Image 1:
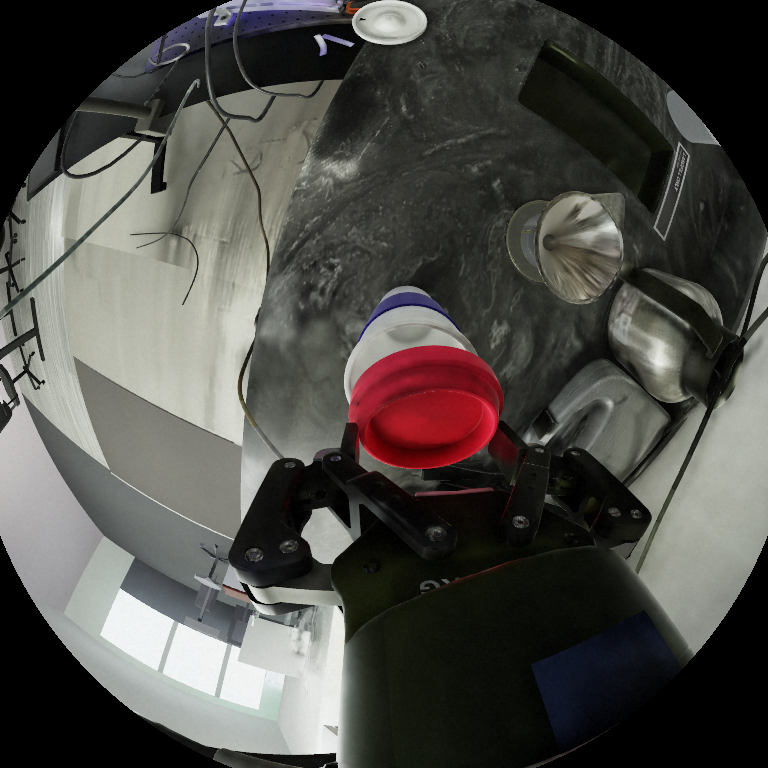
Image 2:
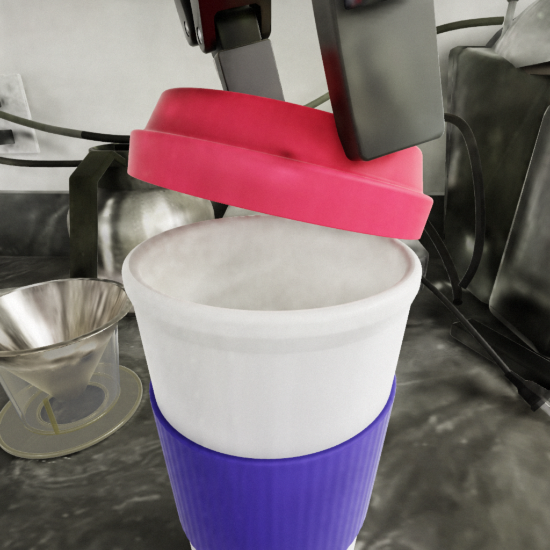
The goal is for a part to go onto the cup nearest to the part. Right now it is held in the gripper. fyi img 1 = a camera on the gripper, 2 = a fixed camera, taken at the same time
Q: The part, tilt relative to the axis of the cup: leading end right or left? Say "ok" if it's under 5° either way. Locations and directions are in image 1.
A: ok
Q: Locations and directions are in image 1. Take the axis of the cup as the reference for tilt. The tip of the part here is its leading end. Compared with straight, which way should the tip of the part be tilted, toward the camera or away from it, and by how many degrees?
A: Away from the camera, 15°
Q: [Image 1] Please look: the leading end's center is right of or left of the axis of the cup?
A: right
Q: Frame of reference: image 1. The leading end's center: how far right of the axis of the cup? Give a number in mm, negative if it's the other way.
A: 5.8
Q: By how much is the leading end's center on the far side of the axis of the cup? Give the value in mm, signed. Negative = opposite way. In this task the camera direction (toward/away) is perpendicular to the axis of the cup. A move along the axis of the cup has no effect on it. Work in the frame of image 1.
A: 5.0
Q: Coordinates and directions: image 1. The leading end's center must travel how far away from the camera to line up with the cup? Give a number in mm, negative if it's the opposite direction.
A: -5.0
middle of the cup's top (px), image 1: (414, 388)
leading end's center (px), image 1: (425, 404)
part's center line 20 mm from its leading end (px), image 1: (429, 432)
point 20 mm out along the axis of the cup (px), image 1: (415, 406)
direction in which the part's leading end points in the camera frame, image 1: [-0.02, -0.71, 0.71]
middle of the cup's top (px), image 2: (272, 247)
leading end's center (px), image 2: (276, 203)
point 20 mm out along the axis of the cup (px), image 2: (271, 183)
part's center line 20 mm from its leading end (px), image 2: (290, 138)
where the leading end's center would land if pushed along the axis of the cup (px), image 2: (276, 240)
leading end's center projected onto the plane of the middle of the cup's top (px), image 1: (424, 393)
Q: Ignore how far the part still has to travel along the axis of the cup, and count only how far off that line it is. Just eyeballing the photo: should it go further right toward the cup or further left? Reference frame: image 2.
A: It should go further left.
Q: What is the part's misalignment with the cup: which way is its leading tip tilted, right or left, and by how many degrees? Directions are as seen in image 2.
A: Left, 12 degrees
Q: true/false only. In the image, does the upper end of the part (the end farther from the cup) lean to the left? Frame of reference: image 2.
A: false
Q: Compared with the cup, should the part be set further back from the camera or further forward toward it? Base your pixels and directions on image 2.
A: Further forward
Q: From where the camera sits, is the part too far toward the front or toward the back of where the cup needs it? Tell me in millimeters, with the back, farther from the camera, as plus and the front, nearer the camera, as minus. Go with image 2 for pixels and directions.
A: +7.5 mm
